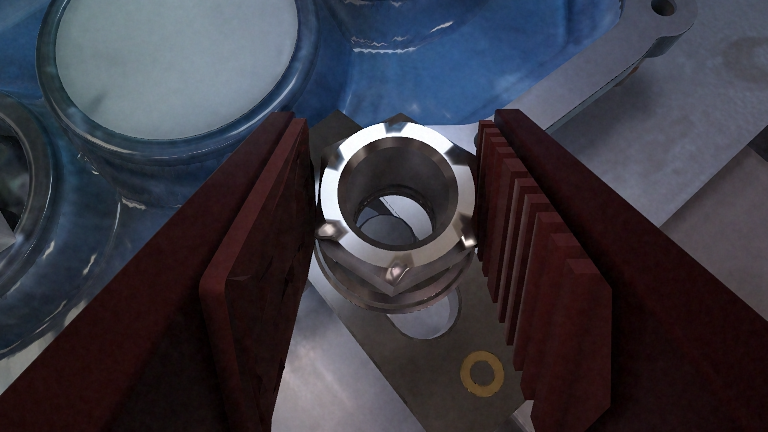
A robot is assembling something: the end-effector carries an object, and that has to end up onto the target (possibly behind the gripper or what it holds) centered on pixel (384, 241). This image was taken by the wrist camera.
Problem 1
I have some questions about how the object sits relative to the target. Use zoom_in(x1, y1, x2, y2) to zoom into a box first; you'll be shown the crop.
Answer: zoom_in(260, 130, 480, 350)
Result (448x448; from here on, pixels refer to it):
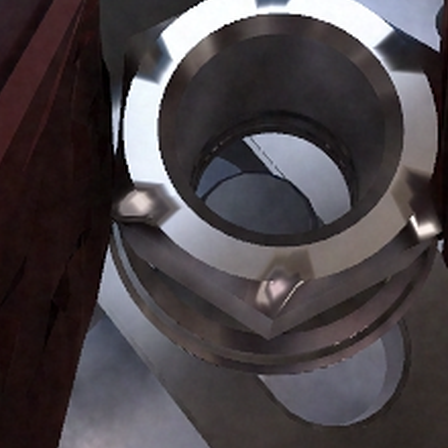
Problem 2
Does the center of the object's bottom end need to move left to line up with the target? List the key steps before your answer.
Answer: Leading end at [272, 207], target at [253, 227]
Gap along the axis ≈ 12.6 mm
Pushed straight on, it lands at [271, 235]
Its miss has a component of 17.6 px right
Scale that way ≈ 9.04 px/mm
Offset = 17.6 / 9.04 = 1.9 mm
Answer: yes
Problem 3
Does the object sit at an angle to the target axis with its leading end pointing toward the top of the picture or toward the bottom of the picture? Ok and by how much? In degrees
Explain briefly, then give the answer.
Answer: Leading end at [272, 207]
20 mm back along its center line: [278, 146]
If it were straight, that would be at [275, 143]
The difference has a component of 3.6 px toward the bottom of the picture
At about 12.5 px/mm, that's 3.6 / 12.5 = 0.3 mm
Its upper end leans asin(0.3 / 20) = 1° that way, so its leading end points toward the top of the picture
Answer: up, 1°
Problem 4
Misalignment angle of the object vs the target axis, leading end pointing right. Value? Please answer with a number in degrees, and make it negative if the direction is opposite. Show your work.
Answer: Leading end at [272, 207]
20 mm back along its center line: [278, 146]
If it were straight, that would be at [275, 143]
The difference has a component of 3.4 px right
At about 13.15 px/mm, that's 3.4 / 13.15 = 0.3 mm
Its upper end leans asin(0.3 / 20) = 1° that way, so its leading end points left
Answer: -1
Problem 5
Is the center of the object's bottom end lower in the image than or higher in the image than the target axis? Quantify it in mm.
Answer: lower, 0.9 mm
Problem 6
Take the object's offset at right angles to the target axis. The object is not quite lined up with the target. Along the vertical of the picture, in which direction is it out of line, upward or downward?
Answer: Downward
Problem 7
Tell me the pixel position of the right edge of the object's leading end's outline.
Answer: [437, 207]
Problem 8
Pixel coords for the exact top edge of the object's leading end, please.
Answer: [271, 54]
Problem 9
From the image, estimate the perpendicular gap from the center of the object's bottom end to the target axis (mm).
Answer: 2.1 mm
